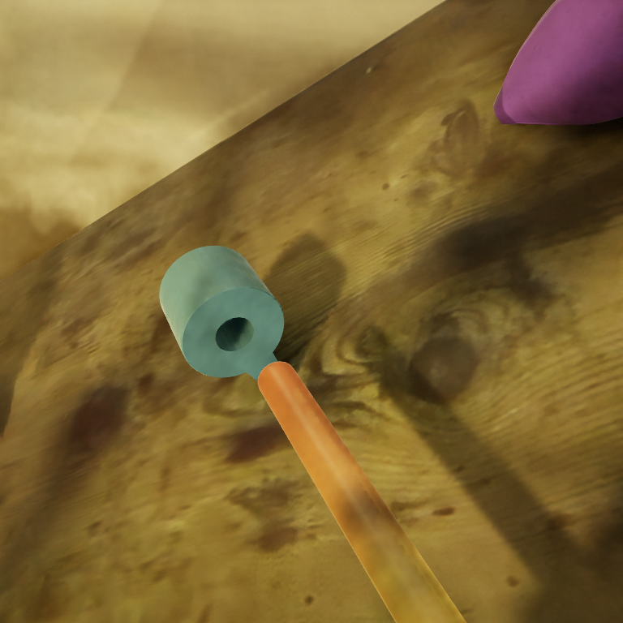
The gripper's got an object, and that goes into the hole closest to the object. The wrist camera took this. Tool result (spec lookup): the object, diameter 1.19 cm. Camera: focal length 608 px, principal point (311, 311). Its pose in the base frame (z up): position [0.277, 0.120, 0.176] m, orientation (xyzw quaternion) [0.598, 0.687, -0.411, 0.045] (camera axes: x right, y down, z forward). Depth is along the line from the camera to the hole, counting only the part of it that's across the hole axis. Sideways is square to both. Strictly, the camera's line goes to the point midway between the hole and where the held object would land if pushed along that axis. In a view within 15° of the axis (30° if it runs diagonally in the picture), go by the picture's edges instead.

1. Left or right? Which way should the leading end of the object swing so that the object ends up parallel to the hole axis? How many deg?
0°
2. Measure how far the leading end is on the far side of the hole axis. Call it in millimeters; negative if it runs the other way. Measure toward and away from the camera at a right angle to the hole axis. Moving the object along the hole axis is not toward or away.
-5.5
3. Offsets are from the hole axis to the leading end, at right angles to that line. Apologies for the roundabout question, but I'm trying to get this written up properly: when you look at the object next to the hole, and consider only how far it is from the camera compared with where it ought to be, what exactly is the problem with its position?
It's too close to the camera
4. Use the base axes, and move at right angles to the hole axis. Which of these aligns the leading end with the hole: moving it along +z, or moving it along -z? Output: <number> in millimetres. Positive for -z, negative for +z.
4.1
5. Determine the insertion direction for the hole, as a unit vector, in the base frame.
[-0.65, -0.76, 0.00]
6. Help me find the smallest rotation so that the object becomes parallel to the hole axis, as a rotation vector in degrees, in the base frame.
[1, 0, 0]
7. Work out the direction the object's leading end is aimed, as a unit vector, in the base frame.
[-0.65, -0.76, 0.01]
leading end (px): (273, 373)
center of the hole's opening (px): (234, 334)
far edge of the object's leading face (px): (279, 384)
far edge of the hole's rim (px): (243, 347)
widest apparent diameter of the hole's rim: 41 px
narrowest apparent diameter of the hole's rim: 31 px
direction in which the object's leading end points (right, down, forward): [-0.42, -0.52, 0.74]
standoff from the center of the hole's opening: 32.4 mm
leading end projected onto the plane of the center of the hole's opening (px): (238, 317)
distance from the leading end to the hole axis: 6.8 mm
